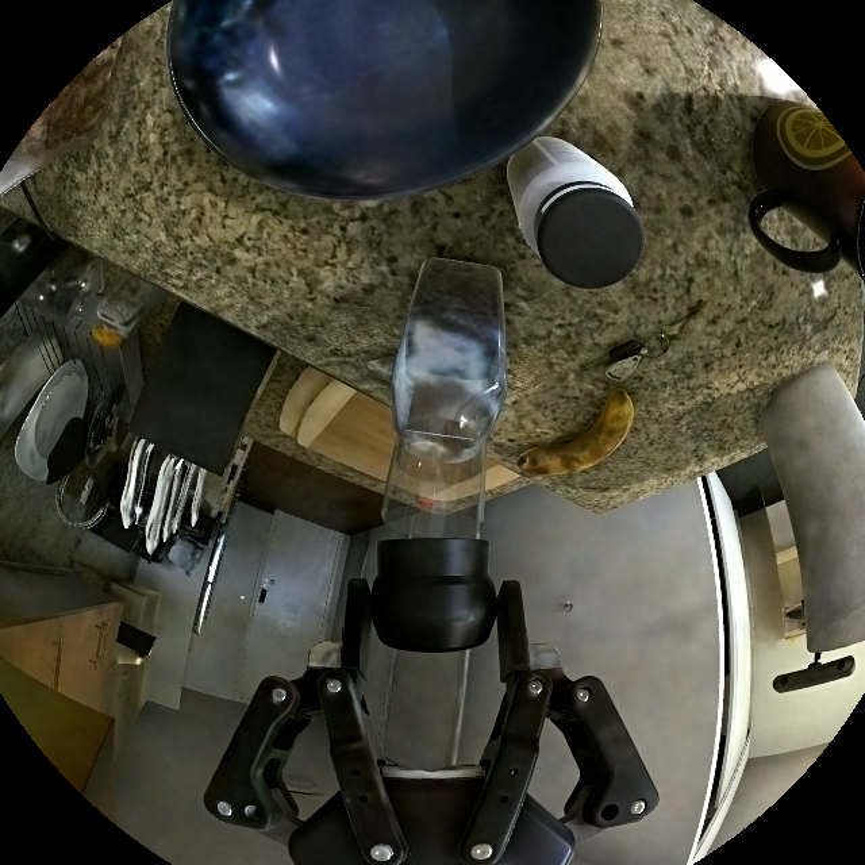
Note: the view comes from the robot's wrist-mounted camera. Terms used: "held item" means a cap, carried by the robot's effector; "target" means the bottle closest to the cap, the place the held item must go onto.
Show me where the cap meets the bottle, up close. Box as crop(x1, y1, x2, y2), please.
crop(330, 460, 580, 710)
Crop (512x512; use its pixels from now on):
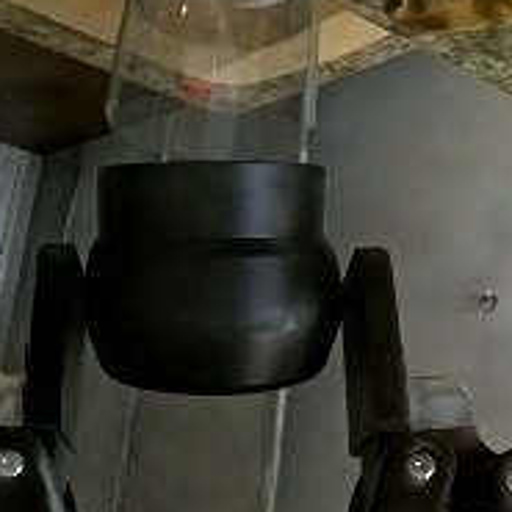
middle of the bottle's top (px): (207, 134)
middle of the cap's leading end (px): (211, 171)
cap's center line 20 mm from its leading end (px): (212, 268)
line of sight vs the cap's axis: 85°
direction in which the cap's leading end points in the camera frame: [0.00, -0.92, 0.39]
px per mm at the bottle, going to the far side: 1.5
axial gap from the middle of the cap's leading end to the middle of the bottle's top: 7.7 mm
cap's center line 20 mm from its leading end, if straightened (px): (200, 266)

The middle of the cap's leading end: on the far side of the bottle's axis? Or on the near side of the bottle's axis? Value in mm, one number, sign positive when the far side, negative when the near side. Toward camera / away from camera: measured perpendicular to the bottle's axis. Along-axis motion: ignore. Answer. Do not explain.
0.7

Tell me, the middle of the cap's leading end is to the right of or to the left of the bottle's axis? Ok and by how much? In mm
1.8 mm right

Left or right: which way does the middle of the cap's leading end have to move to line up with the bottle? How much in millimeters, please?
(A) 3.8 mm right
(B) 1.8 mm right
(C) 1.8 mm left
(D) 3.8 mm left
C

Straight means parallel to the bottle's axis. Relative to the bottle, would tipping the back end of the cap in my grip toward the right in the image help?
No

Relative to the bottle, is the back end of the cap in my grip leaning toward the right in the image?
Yes

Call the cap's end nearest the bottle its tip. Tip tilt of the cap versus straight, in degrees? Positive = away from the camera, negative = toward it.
-11°

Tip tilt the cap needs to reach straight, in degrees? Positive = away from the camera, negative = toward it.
+11°
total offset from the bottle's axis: 1.9 mm
